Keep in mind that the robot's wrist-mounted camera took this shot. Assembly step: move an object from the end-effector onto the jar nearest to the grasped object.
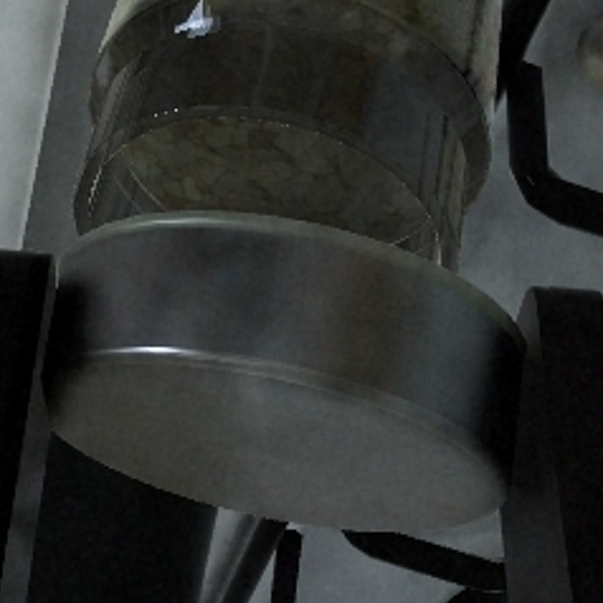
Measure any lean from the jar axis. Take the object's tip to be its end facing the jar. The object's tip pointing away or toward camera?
toward
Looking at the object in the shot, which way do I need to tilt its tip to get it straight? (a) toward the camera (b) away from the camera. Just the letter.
b
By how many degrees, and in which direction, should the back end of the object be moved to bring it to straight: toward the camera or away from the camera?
14°, toward the camera
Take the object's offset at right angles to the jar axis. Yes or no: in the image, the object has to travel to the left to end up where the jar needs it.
Yes
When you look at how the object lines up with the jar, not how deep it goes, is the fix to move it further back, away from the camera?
No
